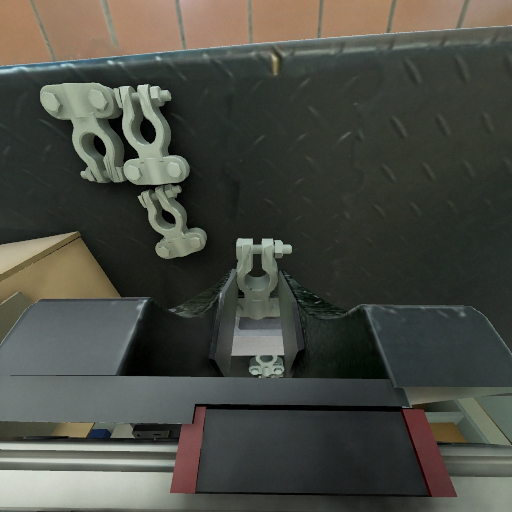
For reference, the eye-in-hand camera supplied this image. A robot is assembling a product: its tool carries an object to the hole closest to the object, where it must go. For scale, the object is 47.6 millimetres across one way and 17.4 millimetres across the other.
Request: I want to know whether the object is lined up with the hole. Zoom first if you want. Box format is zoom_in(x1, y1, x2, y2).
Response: zoom_in(210, 220, 360, 370)
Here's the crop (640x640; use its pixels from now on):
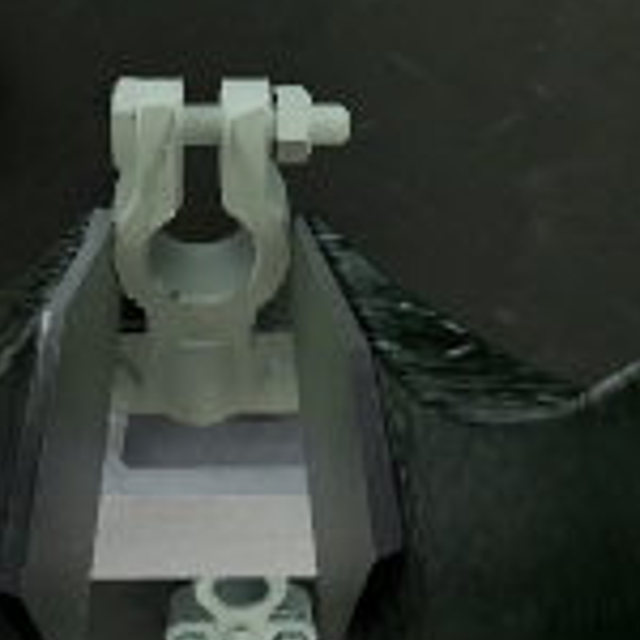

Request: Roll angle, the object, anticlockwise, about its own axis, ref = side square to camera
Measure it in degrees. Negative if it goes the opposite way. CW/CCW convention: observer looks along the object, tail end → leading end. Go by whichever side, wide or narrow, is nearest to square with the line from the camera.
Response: 1

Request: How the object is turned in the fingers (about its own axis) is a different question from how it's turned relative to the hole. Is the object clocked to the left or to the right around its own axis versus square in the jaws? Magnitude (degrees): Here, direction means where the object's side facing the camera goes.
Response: right, 1 degree

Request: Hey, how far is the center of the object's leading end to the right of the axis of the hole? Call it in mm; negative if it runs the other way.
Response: -7.5

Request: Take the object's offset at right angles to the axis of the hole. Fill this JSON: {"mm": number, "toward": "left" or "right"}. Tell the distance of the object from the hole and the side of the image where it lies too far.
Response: {"mm": 7.5, "toward": "left"}

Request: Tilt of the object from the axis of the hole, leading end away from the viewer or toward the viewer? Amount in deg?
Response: toward, 13 degrees

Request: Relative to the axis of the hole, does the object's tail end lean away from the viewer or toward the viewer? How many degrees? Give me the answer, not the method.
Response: away, 13 degrees
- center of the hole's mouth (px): [239, 421]
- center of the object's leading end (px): [199, 390]
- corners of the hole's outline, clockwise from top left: [115, 380], [360, 378], [373, 466], [109, 468]
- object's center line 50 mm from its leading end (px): [201, 156]
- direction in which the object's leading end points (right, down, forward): [0.00, 0.85, 0.53]
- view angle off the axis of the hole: 28 degrees
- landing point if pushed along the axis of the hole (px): [200, 425]
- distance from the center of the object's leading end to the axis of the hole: 7.6 mm
